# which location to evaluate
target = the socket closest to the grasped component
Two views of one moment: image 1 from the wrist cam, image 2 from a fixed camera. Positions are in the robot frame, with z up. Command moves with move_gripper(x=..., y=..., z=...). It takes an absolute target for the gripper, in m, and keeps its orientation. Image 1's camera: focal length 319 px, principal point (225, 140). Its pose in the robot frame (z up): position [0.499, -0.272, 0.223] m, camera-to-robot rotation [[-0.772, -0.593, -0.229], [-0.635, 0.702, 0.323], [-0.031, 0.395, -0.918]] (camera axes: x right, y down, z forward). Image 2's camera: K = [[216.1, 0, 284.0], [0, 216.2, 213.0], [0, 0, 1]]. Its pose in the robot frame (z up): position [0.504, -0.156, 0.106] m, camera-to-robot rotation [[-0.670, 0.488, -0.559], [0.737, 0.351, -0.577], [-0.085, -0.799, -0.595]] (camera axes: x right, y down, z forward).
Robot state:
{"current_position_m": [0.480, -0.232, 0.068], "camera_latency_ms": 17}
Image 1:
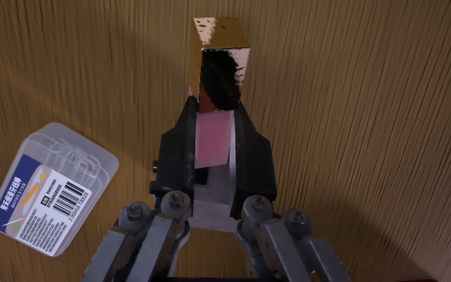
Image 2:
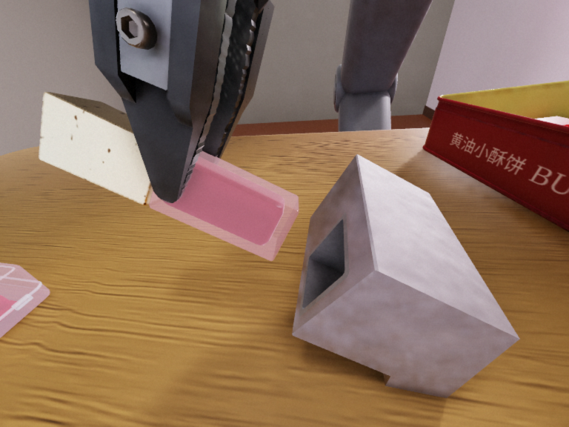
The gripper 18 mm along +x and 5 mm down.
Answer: move_gripper(x=0.498, y=-0.232, z=0.063)
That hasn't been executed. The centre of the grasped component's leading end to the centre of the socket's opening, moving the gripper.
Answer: move_gripper(x=0.481, y=-0.215, z=0.061)
